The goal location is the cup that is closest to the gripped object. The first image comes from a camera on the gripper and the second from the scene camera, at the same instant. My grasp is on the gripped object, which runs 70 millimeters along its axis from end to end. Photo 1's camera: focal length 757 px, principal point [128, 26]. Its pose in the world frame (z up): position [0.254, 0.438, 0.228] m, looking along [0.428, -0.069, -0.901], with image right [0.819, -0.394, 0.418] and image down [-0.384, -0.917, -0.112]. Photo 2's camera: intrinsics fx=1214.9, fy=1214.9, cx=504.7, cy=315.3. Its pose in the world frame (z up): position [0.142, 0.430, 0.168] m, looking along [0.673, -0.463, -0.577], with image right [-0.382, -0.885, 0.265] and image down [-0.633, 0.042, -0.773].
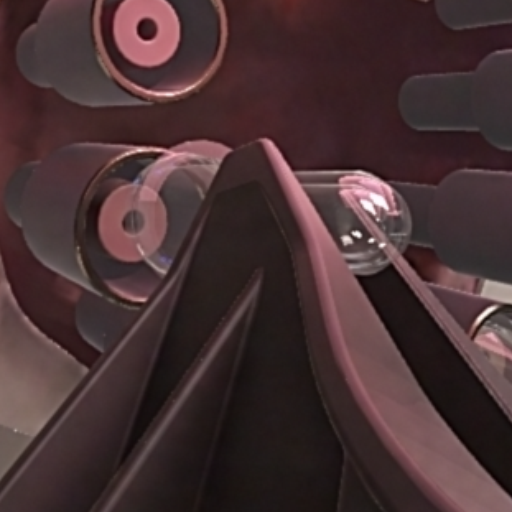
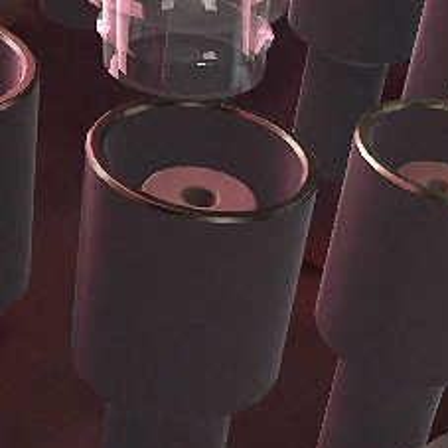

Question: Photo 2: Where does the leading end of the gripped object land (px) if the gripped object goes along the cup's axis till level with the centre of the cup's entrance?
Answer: [174, 150]

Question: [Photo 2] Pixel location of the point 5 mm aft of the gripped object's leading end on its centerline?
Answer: [186, 34]

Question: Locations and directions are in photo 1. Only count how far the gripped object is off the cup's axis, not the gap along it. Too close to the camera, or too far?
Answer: Too close.

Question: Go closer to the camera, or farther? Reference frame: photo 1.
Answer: Farther.

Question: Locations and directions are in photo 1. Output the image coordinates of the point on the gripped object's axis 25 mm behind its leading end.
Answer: [234, 217]

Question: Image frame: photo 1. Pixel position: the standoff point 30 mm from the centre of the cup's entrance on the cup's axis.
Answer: [212, 245]

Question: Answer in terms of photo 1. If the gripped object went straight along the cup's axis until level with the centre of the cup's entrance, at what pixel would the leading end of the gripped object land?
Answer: [142, 207]

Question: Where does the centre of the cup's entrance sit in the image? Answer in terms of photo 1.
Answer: [149, 227]

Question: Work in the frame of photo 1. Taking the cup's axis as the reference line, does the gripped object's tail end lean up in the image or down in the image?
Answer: up

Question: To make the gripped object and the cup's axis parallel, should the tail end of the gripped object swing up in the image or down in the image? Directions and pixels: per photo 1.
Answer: down

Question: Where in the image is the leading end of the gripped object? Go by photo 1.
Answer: [174, 214]

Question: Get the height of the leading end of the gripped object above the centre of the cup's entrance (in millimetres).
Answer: 17

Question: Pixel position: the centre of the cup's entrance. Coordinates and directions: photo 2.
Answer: [206, 152]

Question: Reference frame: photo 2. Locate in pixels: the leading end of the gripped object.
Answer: [185, 63]

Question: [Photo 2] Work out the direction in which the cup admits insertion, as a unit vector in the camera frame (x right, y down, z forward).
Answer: [-0.27, 0.77, 0.58]
